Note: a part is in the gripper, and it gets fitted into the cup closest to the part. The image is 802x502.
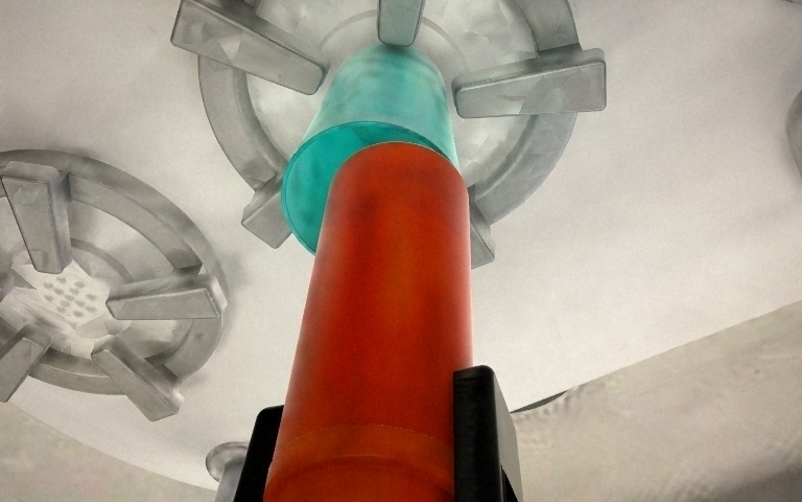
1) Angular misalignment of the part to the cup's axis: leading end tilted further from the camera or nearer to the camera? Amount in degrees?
1° nearer
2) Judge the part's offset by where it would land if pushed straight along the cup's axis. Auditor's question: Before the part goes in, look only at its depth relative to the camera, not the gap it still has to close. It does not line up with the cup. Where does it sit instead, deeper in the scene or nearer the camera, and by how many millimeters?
Nearer the camera, 4.7 mm
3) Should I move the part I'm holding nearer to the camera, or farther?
I should move it farther.
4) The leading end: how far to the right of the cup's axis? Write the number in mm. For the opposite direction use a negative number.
6.5
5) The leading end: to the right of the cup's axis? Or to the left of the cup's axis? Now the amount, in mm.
6.5 mm right
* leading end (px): (398, 200)
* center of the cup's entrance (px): (372, 205)
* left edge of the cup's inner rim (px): (284, 193)
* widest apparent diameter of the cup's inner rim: 176 px
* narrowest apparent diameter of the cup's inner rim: 146 px
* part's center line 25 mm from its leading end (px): (392, 262)
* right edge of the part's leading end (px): (467, 210)
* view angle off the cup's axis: 34°
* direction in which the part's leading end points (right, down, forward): [0.06, -0.62, 0.78]
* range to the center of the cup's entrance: 18.5 cm
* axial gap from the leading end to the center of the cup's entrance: 3.3 mm
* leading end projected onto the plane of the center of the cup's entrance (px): (399, 193)
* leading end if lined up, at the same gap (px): (371, 212)
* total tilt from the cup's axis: 1°
